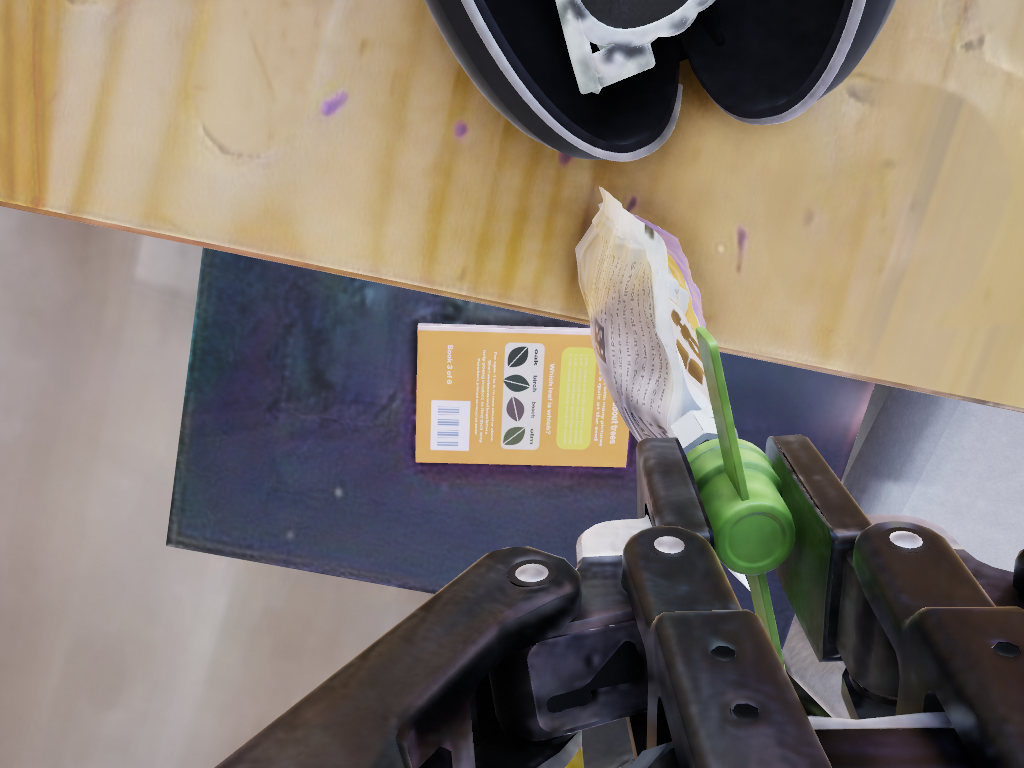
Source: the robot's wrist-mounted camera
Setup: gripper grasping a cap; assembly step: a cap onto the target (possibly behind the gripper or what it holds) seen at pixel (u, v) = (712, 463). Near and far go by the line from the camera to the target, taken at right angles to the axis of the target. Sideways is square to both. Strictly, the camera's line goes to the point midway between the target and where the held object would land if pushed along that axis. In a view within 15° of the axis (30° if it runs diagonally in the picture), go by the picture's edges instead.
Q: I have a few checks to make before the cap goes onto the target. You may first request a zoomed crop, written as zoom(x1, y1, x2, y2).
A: zoom(610, 360, 790, 540)
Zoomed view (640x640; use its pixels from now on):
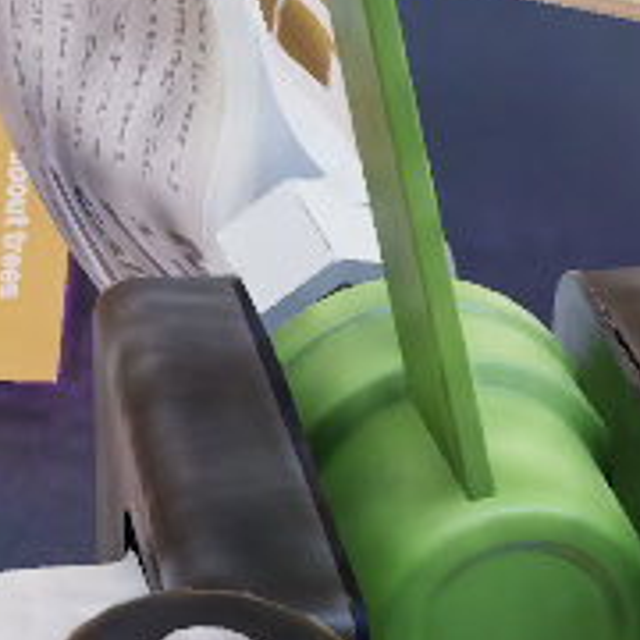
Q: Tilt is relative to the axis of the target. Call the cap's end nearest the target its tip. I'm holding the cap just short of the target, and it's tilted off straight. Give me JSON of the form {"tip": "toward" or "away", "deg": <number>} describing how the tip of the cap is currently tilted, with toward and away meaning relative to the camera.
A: {"tip": "toward", "deg": 3}
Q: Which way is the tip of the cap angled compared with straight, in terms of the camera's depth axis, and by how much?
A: Toward the camera, 3°
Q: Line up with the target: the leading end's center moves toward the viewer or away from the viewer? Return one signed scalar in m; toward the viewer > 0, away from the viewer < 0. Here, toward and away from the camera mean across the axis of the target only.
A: 0.0004
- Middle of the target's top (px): (364, 369)
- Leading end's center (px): (397, 443)
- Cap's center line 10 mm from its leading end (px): (457, 537)
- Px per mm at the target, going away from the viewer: 17.9
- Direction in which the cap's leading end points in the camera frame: [-0.07, -0.33, 0.94]
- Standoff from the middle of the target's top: 0.0081 m
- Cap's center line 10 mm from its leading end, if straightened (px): (447, 530)
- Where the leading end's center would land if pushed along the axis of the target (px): (360, 379)
